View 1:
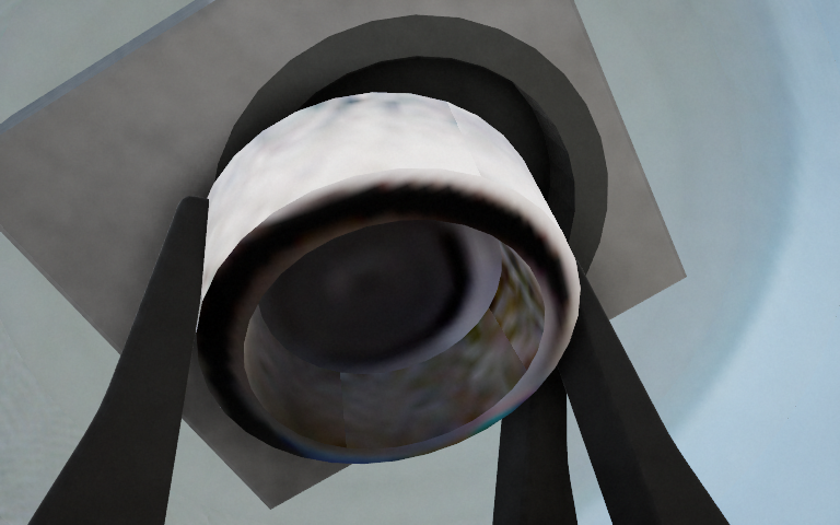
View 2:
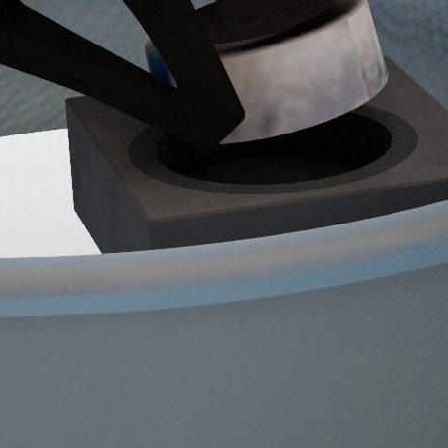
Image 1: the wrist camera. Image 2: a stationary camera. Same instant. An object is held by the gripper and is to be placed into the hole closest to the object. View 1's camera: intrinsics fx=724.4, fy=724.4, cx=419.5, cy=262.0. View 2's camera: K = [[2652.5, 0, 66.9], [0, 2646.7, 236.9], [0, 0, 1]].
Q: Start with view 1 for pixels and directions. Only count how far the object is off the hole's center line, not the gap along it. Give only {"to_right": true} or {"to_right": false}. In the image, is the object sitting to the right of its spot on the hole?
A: {"to_right": false}
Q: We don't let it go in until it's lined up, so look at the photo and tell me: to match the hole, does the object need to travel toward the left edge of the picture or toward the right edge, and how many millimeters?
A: Toward the right edge, 8 mm
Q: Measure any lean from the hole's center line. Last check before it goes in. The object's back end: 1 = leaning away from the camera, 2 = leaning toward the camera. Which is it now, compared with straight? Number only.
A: 1
